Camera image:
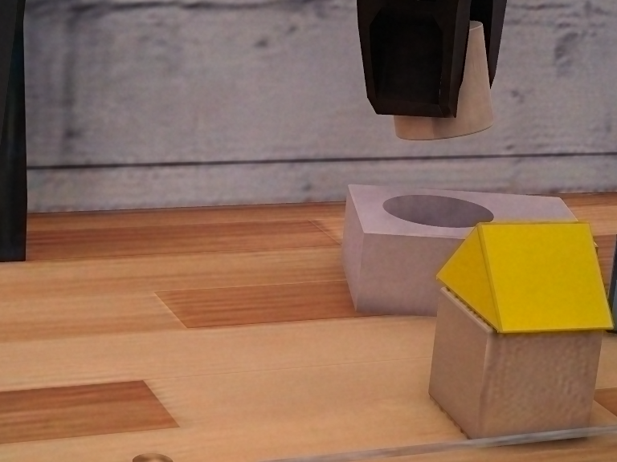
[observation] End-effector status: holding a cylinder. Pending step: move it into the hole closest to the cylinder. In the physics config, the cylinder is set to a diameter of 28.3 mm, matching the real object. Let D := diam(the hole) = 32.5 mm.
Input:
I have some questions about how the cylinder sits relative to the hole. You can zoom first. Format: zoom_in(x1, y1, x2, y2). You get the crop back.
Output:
zoom_in(370, 60, 570, 260)
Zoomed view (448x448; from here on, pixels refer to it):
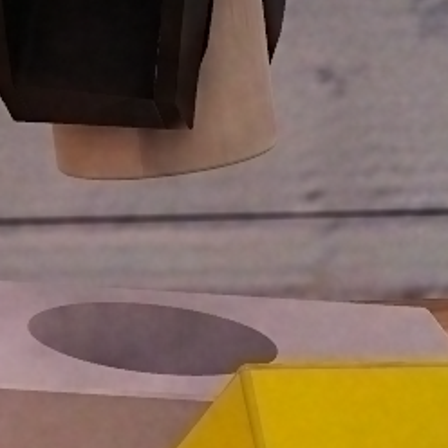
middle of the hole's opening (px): (152, 337)
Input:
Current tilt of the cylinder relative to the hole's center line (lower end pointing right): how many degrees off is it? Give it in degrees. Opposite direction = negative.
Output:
13
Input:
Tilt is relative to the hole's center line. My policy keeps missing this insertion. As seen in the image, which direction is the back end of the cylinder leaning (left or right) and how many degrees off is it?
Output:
Left, 13 degrees
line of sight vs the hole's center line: 74°
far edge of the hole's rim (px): (156, 304)
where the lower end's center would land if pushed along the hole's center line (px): (147, 335)
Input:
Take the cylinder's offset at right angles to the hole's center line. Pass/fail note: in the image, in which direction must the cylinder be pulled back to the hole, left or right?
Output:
Right
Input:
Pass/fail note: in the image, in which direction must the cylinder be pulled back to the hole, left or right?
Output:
Right
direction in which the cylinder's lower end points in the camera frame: [0.14, 0.96, 0.24]
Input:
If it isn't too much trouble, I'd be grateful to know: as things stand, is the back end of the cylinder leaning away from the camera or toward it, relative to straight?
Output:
Away
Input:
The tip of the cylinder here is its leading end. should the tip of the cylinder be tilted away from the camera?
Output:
yes
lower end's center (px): (167, 156)
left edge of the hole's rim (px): (27, 323)
